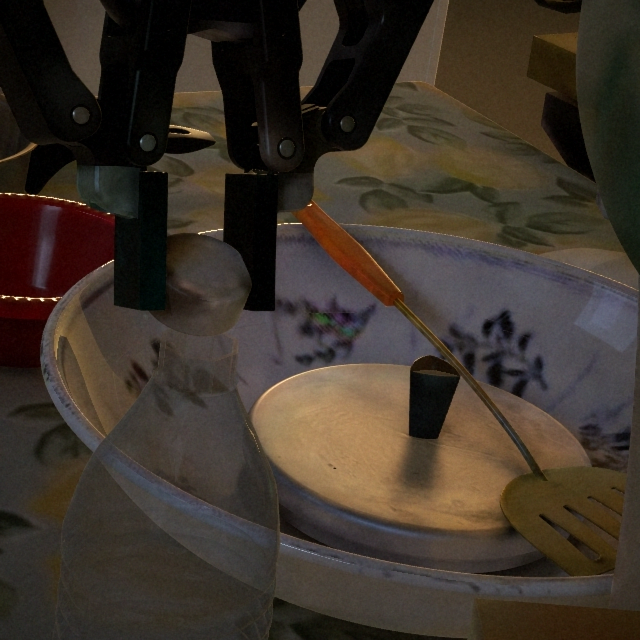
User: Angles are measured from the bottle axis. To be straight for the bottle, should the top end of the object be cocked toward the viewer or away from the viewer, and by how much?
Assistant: Away from the viewer, 15.9°
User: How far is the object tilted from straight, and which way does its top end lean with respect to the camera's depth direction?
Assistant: 15.9 degrees, top end toward the camera
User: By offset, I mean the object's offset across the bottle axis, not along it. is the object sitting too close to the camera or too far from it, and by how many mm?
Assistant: too close to the camera, 4.7 mm
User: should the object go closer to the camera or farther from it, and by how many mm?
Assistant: farther from the camera, 4.7 mm
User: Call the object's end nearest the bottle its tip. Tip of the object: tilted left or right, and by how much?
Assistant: Left by 9.8°
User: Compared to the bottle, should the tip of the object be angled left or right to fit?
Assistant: Right.
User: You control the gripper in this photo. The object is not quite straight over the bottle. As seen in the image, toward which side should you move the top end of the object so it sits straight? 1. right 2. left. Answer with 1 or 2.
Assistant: 2
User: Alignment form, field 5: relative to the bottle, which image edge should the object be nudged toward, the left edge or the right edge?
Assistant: Right edge
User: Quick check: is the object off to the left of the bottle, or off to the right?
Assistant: It's off to the left.
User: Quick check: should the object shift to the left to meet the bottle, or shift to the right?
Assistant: It should shift to the right.
